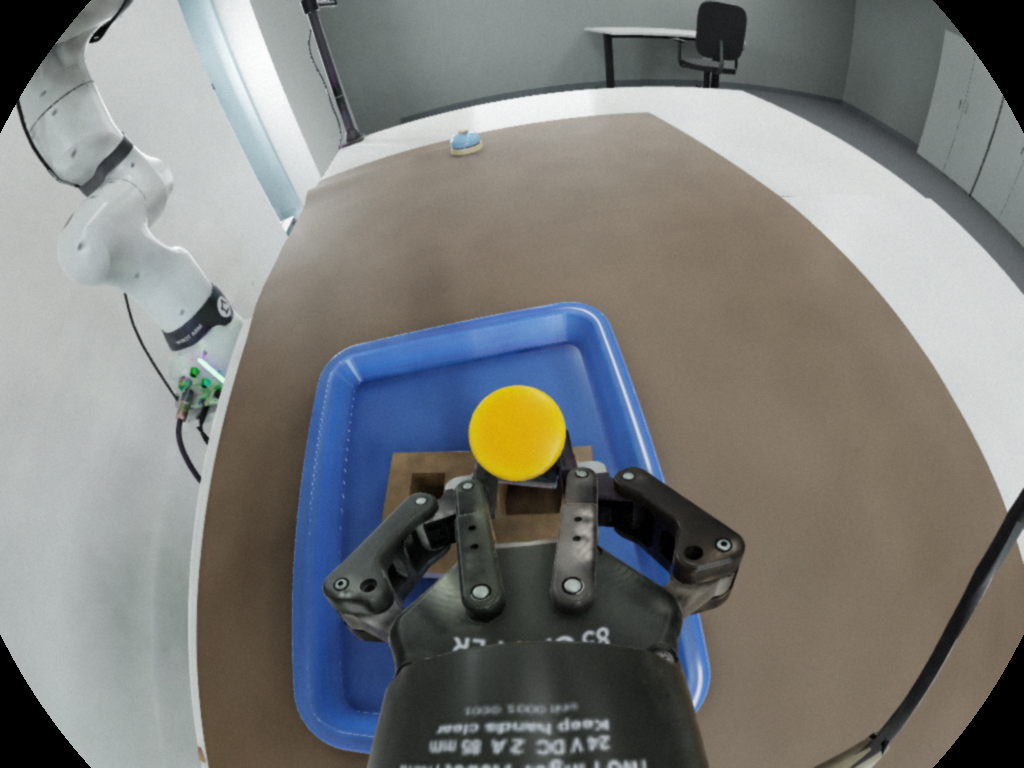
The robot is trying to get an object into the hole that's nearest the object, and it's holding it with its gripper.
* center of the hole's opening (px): [530, 488]
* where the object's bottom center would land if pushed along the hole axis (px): [535, 479]

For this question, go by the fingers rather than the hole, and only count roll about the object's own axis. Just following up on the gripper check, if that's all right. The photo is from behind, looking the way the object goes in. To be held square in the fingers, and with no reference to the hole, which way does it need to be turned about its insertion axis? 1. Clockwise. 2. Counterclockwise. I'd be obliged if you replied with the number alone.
2

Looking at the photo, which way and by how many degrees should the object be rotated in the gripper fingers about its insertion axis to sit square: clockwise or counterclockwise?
counterclockwise, 13°
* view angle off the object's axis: 10°
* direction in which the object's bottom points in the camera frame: [0.12, 0.35, 0.93]

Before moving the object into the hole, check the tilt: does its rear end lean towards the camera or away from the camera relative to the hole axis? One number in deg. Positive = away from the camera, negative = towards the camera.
-15
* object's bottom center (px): [530, 462]

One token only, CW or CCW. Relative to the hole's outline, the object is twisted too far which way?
CW
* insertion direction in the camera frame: [0.15, 0.57, 0.81]

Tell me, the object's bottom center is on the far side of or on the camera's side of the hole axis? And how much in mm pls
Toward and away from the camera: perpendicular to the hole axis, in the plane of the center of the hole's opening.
far side, 5 mm

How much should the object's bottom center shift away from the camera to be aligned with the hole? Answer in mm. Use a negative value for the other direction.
-5

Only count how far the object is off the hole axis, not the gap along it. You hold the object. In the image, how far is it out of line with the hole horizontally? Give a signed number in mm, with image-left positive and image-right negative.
-4 mm
